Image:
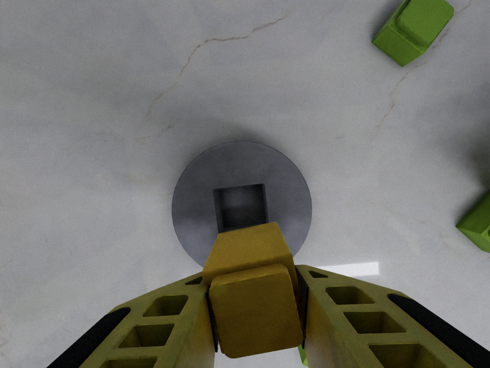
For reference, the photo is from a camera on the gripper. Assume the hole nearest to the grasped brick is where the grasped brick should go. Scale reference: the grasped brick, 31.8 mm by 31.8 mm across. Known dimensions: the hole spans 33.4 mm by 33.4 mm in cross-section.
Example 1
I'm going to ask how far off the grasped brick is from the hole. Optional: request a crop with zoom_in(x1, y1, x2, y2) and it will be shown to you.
zoom_in(110, 120, 340, 350)
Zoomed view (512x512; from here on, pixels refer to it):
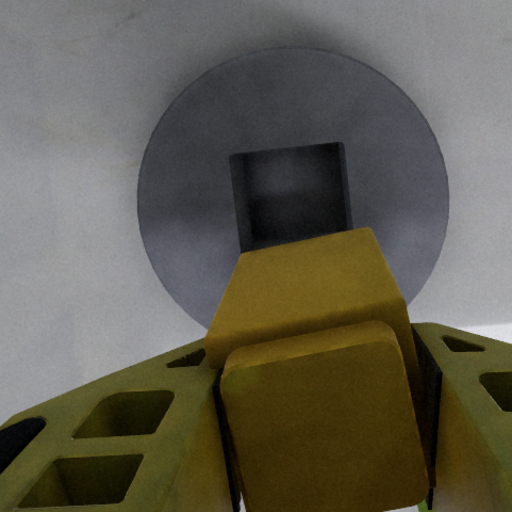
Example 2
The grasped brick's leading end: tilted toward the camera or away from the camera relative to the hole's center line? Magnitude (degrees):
1° toward
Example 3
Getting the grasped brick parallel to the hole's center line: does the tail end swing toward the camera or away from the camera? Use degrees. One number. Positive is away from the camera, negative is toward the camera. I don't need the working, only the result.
-1
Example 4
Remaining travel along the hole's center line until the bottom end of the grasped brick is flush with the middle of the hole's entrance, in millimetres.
Hard to tell from nearly end-on: about 20 to 35 mm. A look from the side would help.
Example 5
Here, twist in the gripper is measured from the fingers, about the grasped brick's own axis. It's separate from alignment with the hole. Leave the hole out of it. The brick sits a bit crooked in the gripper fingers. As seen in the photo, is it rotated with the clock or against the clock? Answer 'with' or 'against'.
against
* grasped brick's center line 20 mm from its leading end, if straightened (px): (322, 346)
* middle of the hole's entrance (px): (292, 205)
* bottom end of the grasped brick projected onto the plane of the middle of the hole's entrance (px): (316, 266)
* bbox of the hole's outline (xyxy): [228, 141, 356, 267]
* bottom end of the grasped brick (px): (318, 303)
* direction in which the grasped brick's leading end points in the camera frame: [0.02, -0.10, 0.99]
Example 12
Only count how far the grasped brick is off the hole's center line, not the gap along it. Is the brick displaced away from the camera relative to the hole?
Yes
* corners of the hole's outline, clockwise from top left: (228, 154), (343, 141), (356, 254), (242, 267)
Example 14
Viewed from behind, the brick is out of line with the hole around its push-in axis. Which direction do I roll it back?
Clockwise
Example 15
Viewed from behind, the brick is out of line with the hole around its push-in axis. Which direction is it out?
Counterclockwise
